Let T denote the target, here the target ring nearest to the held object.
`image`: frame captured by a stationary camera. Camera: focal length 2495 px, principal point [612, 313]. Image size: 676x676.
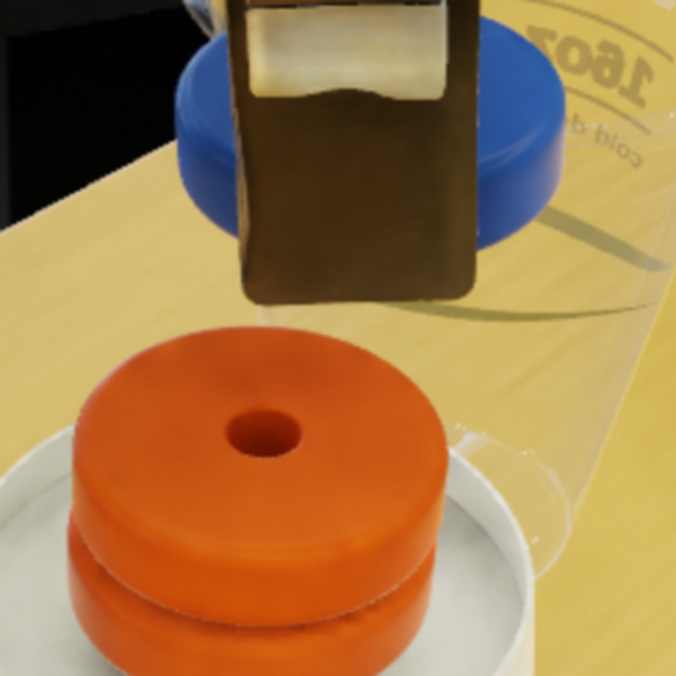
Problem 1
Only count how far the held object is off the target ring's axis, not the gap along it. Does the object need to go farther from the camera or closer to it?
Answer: Closer to the camera, by 10.7 mm.

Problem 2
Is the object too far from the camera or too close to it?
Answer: Too far from the camera, by 10.7 mm.

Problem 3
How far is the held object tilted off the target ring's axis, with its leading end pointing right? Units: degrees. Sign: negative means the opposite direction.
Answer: 5

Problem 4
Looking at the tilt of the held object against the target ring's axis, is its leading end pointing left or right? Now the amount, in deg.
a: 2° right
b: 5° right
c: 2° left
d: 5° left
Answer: b

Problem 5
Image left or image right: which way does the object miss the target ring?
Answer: Image right

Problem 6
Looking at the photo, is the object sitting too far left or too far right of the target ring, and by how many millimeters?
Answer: Too far right, 8.7 mm

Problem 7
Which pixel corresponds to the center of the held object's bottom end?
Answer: [372, 170]

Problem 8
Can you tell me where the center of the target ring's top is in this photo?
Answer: [264, 430]

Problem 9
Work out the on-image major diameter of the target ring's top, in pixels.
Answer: 373 px

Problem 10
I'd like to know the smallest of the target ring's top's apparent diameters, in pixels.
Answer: 234 px

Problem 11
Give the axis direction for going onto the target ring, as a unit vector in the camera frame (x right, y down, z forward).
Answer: [-0.13, 0.80, 0.59]

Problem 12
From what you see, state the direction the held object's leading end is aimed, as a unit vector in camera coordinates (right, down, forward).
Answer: [-0.05, 0.82, 0.58]

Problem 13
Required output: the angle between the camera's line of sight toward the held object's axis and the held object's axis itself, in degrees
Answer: 58°

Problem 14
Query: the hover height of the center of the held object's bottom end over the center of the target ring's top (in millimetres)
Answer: 25.1 mm

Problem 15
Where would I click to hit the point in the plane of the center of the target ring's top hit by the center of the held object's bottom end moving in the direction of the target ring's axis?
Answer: [354, 371]

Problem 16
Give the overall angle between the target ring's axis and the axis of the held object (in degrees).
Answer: 5°
